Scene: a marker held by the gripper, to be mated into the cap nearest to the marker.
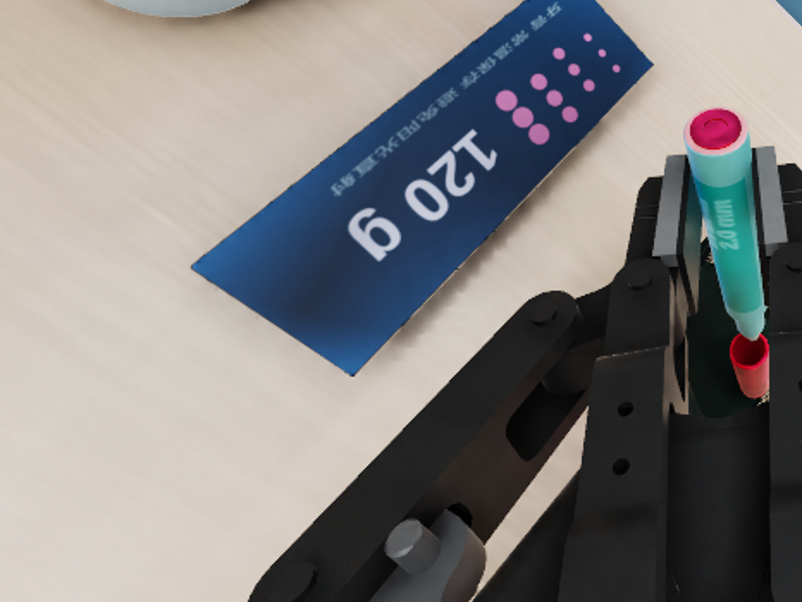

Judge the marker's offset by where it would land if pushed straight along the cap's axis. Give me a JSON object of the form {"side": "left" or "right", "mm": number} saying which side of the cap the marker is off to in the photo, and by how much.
{"side": "right", "mm": 3}
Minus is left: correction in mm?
-3 mm
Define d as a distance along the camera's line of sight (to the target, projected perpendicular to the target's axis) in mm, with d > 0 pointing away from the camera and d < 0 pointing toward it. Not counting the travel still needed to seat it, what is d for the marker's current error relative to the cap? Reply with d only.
2
